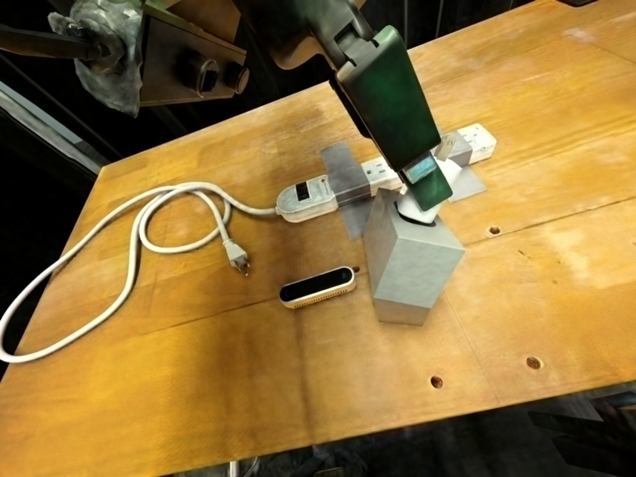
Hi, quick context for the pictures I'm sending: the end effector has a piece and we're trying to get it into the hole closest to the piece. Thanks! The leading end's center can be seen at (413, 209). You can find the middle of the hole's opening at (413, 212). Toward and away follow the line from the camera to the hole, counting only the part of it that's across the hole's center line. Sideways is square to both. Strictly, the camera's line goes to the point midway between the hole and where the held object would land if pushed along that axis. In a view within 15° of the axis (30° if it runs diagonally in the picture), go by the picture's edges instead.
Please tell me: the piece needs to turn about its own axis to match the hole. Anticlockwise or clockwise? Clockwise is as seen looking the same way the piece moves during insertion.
Anticlockwise
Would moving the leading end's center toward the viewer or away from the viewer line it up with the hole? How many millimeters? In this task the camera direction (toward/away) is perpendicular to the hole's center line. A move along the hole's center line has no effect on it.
Hard to tell from this view: somewhere between 7 mm toward and 4 mm away. A closer look or another angle would help.
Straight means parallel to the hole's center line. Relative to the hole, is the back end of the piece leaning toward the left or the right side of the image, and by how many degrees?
Toward the right side, 3 degrees
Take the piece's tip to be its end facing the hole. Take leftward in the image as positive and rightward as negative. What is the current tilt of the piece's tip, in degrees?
3°
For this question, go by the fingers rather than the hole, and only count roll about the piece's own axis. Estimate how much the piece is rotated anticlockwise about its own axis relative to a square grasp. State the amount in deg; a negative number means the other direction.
-10
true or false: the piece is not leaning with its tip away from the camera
true
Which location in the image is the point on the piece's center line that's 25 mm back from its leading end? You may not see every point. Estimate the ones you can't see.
(427, 180)
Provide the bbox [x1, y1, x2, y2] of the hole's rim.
[393, 200, 435, 227]
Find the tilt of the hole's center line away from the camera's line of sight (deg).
70
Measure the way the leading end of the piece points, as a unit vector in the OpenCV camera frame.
[-0.24, 0.83, 0.51]
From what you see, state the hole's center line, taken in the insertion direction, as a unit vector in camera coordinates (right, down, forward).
[-0.17, 0.84, 0.52]
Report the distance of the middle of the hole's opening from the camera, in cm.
21.1 cm
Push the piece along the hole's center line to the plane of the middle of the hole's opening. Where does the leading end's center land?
(412, 211)
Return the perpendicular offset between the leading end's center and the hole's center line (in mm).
2
